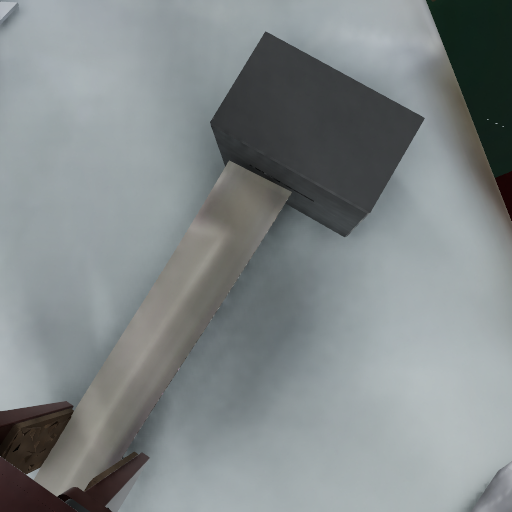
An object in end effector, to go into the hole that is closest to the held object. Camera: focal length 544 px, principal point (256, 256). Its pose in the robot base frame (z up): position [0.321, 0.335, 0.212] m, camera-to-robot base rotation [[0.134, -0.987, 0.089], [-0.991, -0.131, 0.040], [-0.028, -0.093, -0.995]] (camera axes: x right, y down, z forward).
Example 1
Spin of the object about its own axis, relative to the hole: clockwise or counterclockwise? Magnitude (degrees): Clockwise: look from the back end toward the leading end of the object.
4° counterclockwise

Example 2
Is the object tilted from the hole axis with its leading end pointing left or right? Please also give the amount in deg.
0°

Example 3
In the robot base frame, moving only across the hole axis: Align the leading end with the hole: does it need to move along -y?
yes

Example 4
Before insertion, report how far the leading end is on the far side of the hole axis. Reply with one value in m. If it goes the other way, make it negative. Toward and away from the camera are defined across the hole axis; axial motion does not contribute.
0.0050

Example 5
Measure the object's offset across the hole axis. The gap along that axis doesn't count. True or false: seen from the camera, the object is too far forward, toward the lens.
False

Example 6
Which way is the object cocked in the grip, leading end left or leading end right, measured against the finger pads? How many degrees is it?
0°

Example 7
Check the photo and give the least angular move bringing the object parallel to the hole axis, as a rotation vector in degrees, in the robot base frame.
[1, 2, 1]

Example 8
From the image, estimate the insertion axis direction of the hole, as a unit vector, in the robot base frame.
[0.92, -0.39, 0.00]

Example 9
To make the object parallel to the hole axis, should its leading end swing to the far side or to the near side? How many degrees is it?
2° to the far side

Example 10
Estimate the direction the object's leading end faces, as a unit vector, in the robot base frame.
[0.92, -0.40, 0.03]
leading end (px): (261, 174)
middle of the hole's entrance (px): (281, 182)
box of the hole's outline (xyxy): [249, 163, 314, 201]
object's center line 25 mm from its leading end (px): (224, 236)

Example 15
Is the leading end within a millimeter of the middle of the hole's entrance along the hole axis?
yes
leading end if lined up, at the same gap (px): (281, 183)
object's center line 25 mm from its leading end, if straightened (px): (224, 236)
